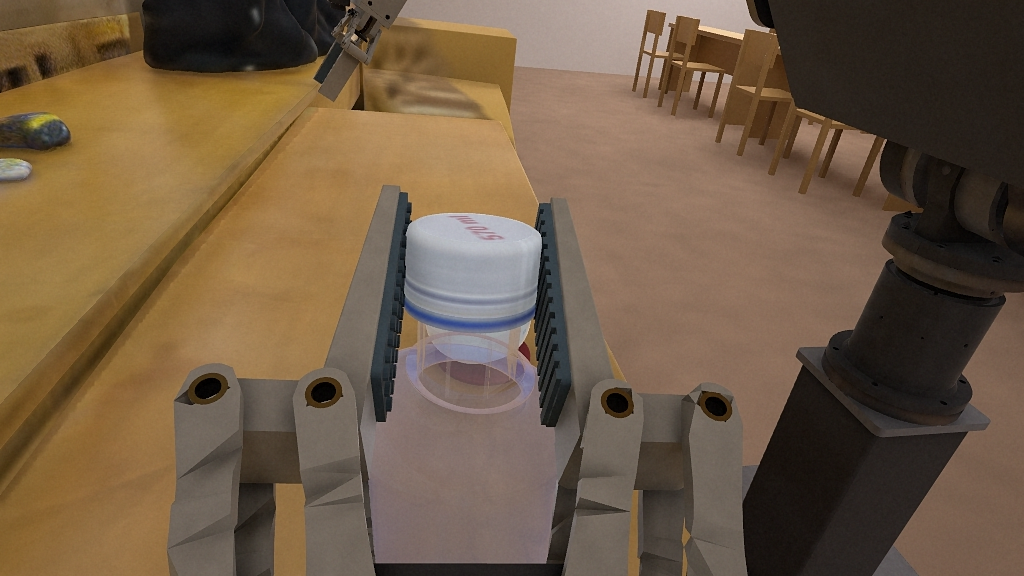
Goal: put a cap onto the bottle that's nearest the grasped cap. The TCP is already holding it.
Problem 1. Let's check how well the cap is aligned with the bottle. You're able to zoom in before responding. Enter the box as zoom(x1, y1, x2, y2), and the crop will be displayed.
zoom(410, 190, 590, 370)
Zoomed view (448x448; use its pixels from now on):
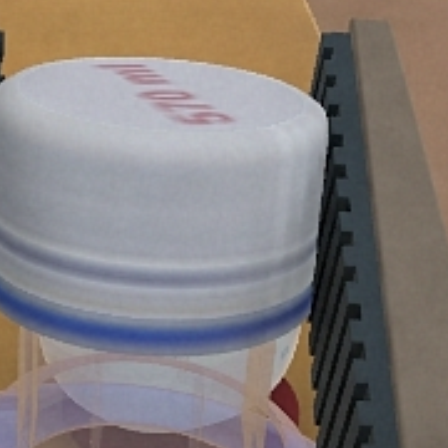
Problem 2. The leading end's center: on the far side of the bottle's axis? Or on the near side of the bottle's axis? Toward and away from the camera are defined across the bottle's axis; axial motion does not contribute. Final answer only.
near side
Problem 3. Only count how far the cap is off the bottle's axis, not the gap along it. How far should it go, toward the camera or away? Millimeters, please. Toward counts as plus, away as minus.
-2.0 mm
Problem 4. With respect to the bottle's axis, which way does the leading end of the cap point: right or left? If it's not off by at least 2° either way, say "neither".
neither
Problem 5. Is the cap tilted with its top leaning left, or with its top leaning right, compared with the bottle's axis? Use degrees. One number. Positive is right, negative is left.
0
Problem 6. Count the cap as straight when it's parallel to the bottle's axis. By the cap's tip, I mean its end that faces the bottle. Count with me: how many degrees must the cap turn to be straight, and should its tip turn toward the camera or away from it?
9 degrees, away from the camera.
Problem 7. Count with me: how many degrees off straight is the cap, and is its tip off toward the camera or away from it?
9 degrees, toward the camera.
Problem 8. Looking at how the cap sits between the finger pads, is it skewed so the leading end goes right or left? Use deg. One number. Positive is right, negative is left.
0
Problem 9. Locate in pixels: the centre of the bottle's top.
(147, 309)
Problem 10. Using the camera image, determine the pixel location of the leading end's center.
(149, 288)
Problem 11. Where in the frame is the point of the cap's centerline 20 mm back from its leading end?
(162, 100)
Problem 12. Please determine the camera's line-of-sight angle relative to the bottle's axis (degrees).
58°
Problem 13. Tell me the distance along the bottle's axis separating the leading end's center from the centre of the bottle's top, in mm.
3.9 mm
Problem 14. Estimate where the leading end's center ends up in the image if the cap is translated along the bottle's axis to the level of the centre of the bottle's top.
(147, 320)
